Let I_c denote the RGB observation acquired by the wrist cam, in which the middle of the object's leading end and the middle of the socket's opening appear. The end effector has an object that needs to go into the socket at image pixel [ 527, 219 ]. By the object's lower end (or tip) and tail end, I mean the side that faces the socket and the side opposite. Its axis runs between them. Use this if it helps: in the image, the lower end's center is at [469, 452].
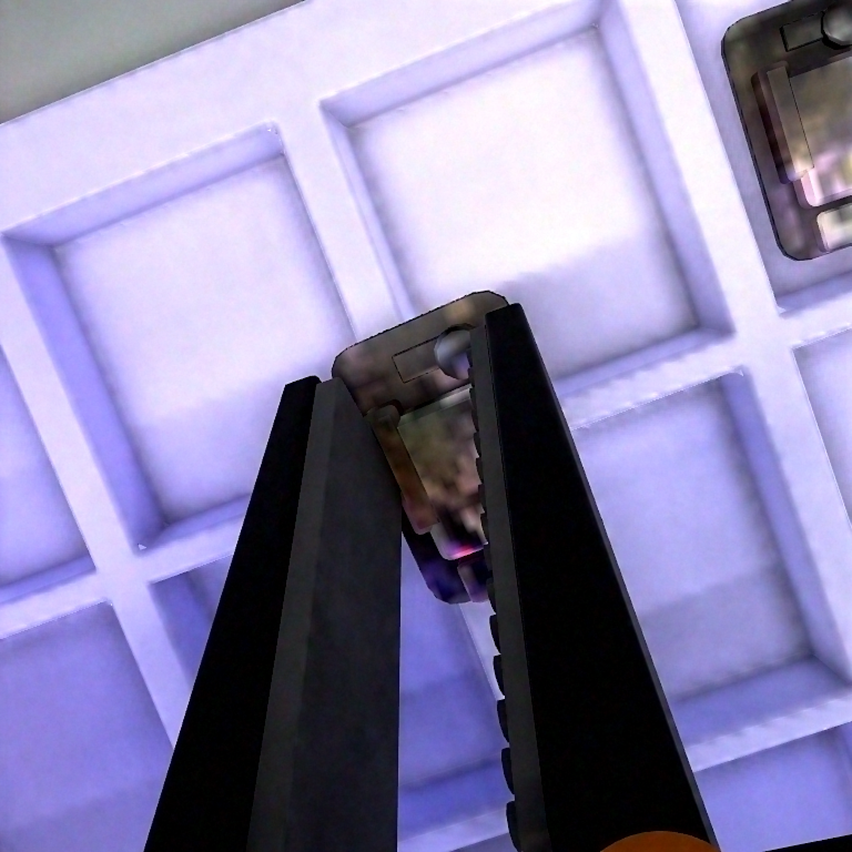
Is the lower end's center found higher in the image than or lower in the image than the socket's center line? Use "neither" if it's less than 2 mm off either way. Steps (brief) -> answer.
Lower end at [469, 452], socket at [527, 219]
Gap along the axis ≈ 17.9 mm
Pushed straight in, it lands at [469, 435]
Its miss has a component of 215.9 px toward the bottom of the picture
Scale that way ≈ 6.5 px/mm
Offset = 215.9 / 6.5 = 33.2 mm
=> Lower
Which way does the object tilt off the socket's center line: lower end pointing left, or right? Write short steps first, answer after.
Lower end at [469, 452]
10 mm back along its center line: [463, 473]
If it were straight, that would be at [469, 464]
The difference has a component of 5.4 px left
At about 7.95 px/mm, that's 5.4 / 7.95 = 0.7 mm
Its tail end leans asin(0.7 / 10) = 4° that way, so its lower end points right
=> Right
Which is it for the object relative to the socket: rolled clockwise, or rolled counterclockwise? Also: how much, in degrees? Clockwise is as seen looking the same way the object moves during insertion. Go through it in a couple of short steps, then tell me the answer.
Across its lower end, its midline runs from [383, 486] to [559, 416]
Matched to the socket, that would run from [381, 482] to [560, 420]
So it's rolled about 3° counterclockwise
=> Counterclockwise, 3°
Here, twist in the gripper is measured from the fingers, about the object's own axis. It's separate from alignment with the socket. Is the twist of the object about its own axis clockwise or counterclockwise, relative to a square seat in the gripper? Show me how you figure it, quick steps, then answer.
Across its lower end, its midline runs from [383, 486] to [559, 416]
Square in the fingers, that would run from [381, 481] to [561, 422]
So it's rolled about 4° counterclockwise
=> Counterclockwise
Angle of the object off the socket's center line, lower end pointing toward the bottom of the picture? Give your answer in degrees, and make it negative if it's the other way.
-7
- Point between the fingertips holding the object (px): [430, 422]
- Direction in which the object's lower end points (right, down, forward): [0.12, -0.24, 0.96]
